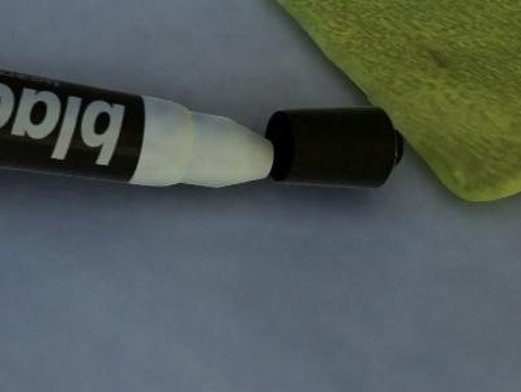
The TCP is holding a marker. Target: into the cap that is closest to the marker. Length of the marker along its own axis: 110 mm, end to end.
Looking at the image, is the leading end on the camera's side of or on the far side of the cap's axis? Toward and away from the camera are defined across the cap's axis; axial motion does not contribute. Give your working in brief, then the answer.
Leading end at (265, 159), cap at (279, 146)
Gap along the axis ≈ 2.3 mm
Pushed straight in, it lands at (275, 159)
Its miss has a component of 4.3 px away from the camera
Scale that way ≈ 2.04 px/mm
Offset = 4.3 / 2.04 = 2.1 mm
Answer: far side
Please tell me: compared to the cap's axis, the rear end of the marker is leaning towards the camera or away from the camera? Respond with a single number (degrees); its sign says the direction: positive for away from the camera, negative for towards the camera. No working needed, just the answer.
0
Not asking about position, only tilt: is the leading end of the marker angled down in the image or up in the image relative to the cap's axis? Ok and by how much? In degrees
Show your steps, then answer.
Leading end at (265, 159)
50 mm back along its center line: (17, 121)
If it were straight, that would be at (14, 157)
The difference has a component of 36.6 px up in the image
At about 5.49 px/mm, that's 36.6 / 5.49 = 6.7 mm
Its rear end leans asin(6.7 / 50) = 8° that way, so its leading end points down in the image
Answer: 8° down
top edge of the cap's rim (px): (280, 110)
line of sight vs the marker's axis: 66°
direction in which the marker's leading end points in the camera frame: [0.92, 0.14, 0.37]
